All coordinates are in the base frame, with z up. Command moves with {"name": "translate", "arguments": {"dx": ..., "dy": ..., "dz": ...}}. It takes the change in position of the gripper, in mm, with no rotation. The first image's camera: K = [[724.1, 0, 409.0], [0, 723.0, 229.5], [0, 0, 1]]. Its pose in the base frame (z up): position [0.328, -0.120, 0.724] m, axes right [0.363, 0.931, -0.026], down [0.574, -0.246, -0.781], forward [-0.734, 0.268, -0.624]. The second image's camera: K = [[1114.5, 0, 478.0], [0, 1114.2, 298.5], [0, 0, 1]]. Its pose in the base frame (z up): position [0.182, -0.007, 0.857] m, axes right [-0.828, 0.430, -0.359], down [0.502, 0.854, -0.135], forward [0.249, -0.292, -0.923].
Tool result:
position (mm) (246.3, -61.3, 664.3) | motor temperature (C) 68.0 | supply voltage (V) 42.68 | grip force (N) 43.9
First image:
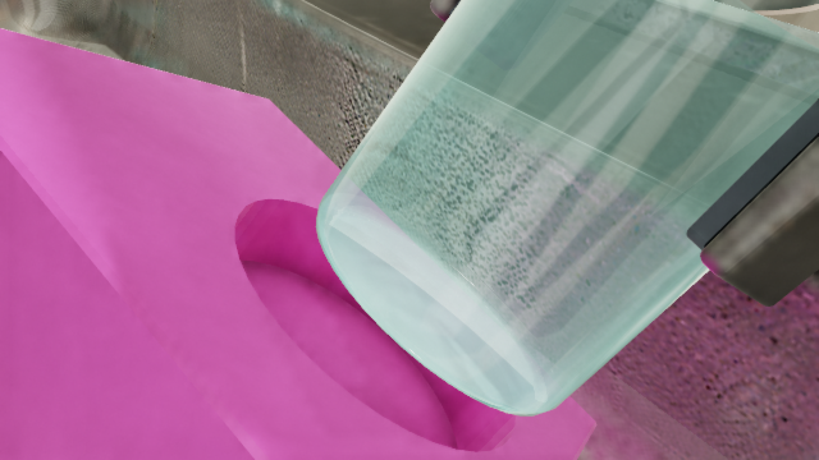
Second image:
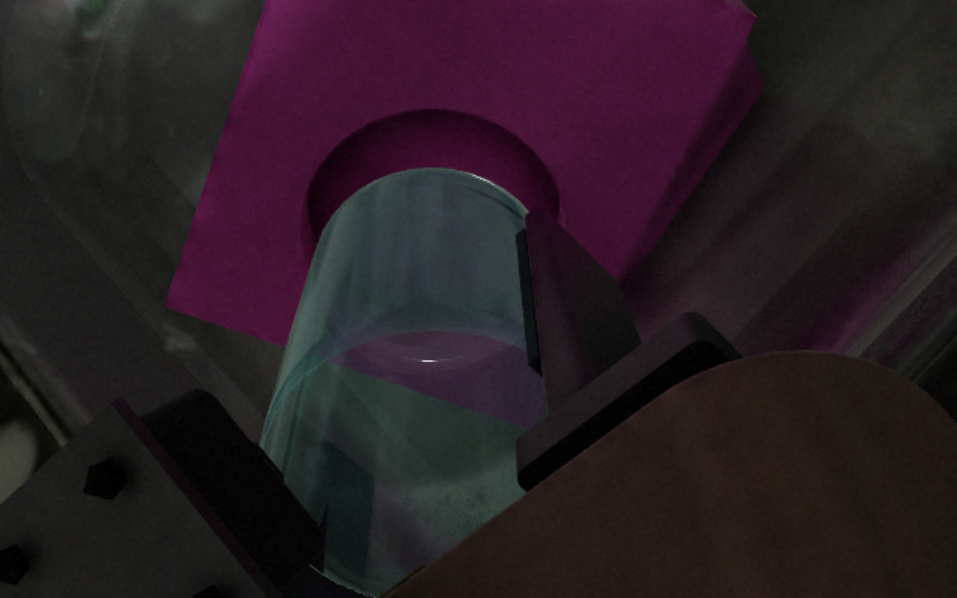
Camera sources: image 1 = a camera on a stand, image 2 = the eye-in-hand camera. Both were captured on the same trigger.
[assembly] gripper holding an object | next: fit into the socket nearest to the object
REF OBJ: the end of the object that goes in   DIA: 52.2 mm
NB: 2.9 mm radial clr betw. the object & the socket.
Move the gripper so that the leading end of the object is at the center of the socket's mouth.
{"name": "translate", "arguments": {"dx": -3.3, "dy": -7.7, "dz": -1.8}}
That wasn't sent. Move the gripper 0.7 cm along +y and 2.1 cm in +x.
{"name": "translate", "arguments": {"dx": 21.0, "dy": 7.0, "dz": 0.0}}
